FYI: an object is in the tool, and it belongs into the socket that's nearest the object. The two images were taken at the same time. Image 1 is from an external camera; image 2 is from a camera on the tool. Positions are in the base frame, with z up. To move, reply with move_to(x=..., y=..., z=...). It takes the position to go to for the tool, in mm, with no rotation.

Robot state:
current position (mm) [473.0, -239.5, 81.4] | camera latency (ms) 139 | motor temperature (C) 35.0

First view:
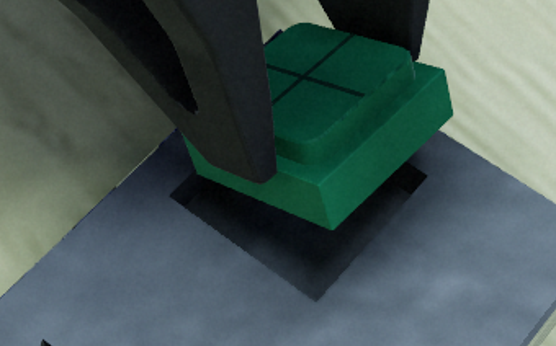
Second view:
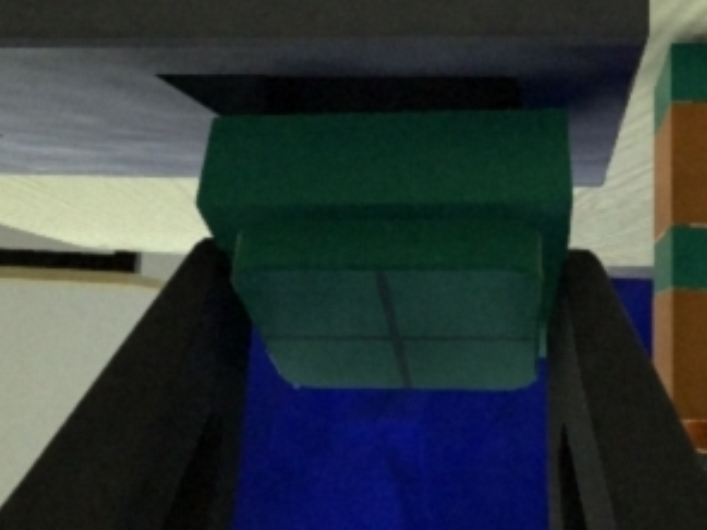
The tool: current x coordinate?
473.0
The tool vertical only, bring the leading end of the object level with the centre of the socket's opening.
move_to(x=473.0, y=-239.5, z=72.2)
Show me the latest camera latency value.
139 ms
